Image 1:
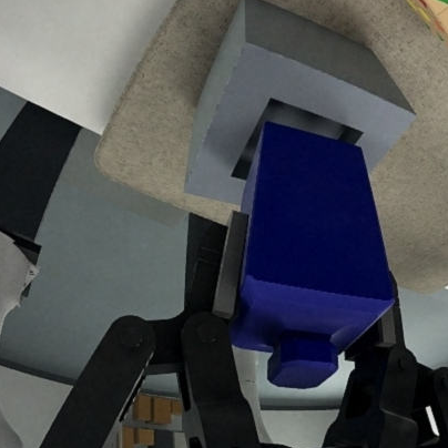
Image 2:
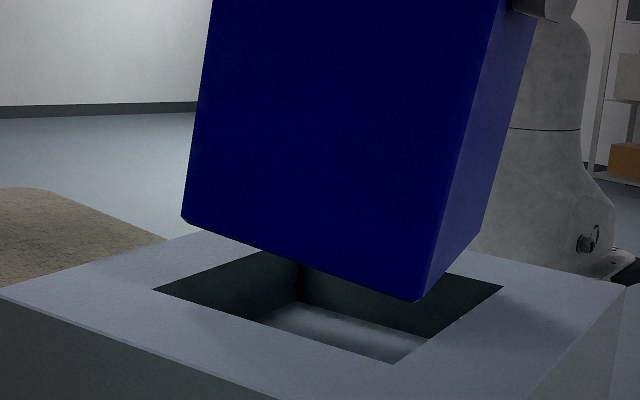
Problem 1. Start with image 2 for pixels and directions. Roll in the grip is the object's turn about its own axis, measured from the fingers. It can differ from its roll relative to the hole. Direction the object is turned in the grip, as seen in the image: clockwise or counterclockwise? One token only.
counterclockwise

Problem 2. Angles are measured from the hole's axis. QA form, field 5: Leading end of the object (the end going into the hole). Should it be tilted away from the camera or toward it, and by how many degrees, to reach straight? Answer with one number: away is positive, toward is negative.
-5.5°

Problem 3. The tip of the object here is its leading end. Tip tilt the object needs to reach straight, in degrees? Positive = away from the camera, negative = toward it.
-5.5°

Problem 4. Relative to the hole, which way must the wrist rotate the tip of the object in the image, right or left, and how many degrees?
Right, 7.3 degrees

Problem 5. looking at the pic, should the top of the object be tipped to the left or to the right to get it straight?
left

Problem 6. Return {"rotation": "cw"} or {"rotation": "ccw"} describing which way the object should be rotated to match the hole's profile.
{"rotation": "cw"}

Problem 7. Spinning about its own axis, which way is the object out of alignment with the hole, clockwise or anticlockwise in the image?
It's out anticlockwise.
